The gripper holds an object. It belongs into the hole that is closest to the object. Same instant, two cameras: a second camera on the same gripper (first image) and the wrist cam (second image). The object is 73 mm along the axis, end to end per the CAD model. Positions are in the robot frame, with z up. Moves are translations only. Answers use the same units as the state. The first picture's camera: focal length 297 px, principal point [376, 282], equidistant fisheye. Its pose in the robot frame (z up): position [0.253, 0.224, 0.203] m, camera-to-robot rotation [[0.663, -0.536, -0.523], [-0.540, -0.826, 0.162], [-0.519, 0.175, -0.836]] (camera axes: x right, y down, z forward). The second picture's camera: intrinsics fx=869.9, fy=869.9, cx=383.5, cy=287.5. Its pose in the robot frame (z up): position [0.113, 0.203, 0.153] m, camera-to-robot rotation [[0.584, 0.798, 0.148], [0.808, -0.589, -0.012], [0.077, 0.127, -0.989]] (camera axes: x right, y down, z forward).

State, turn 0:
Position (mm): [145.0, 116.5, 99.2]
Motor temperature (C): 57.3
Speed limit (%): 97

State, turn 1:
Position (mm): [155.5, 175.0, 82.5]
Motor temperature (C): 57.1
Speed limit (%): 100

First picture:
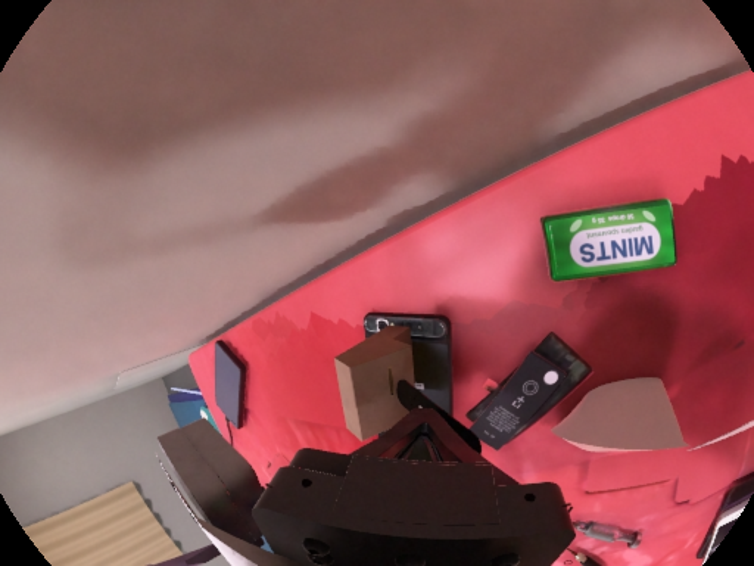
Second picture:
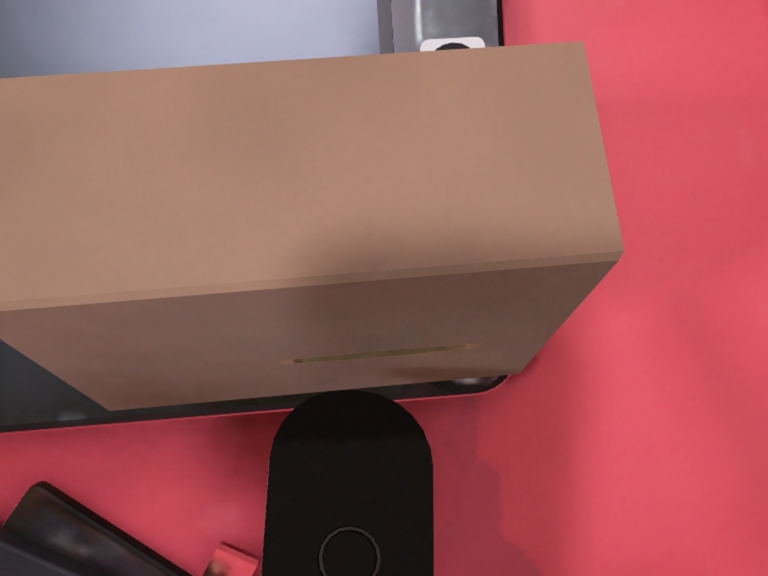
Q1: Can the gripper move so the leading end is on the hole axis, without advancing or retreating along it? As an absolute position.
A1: [156.5, 178.2, 84.3]
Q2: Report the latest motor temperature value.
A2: 57.1 C
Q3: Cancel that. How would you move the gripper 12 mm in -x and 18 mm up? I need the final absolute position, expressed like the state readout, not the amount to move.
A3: [143.5, 175.0, 100.5]
